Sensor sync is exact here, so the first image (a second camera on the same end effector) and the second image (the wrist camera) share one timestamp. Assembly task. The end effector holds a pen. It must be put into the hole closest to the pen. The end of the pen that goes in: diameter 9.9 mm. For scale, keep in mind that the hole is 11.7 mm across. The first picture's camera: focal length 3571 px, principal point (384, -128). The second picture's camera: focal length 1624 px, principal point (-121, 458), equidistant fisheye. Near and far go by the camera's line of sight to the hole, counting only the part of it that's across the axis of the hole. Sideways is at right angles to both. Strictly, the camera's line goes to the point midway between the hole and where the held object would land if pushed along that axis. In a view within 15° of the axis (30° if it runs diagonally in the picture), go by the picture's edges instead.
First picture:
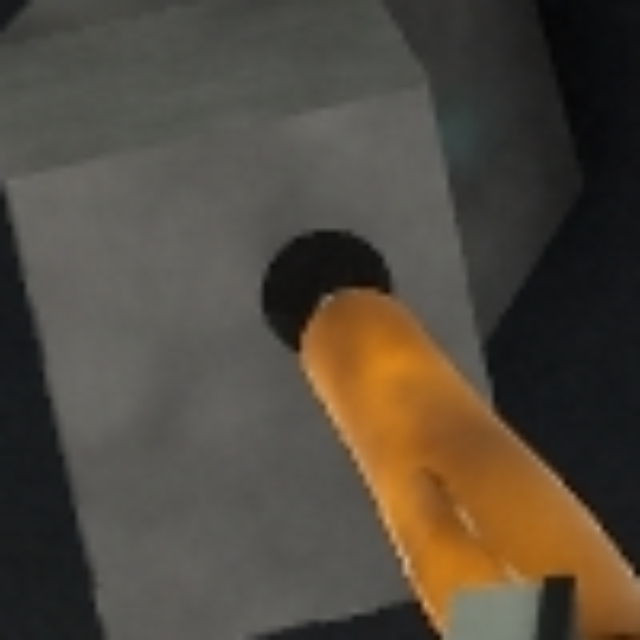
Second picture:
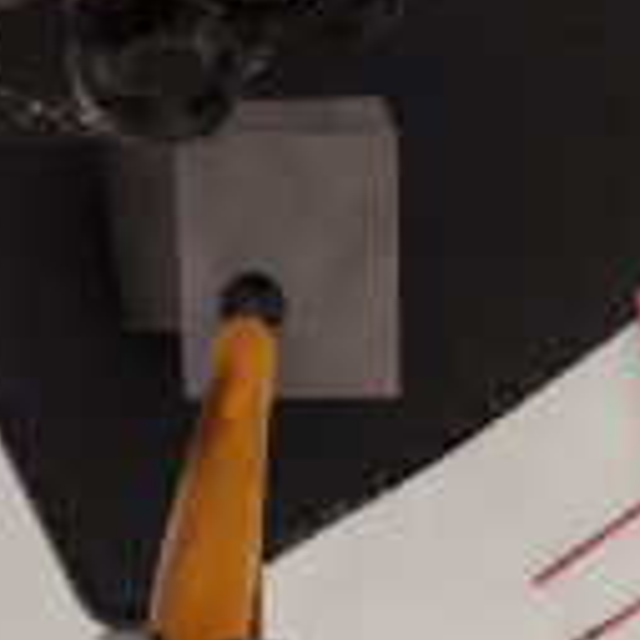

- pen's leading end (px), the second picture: (251, 306)
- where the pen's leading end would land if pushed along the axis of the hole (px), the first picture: (329, 298)
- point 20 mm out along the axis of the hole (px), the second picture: (249, 336)
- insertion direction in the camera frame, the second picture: [0.25, -0.33, 0.91]
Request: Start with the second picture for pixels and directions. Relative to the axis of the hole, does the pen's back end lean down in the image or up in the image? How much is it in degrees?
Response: down, 7°
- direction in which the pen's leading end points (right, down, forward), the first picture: [-0.14, -0.07, 0.99]
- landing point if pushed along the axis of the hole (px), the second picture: (251, 303)
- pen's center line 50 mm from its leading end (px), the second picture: (233, 428)
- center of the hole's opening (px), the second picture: (252, 306)
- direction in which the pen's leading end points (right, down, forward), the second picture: [0.26, -0.44, 0.86]
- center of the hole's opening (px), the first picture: (326, 294)
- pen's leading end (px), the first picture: (332, 306)
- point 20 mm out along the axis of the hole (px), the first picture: (356, 366)
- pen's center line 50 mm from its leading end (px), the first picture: (417, 432)
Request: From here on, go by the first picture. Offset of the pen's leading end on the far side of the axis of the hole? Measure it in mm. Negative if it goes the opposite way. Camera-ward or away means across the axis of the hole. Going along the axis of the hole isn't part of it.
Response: 0.5
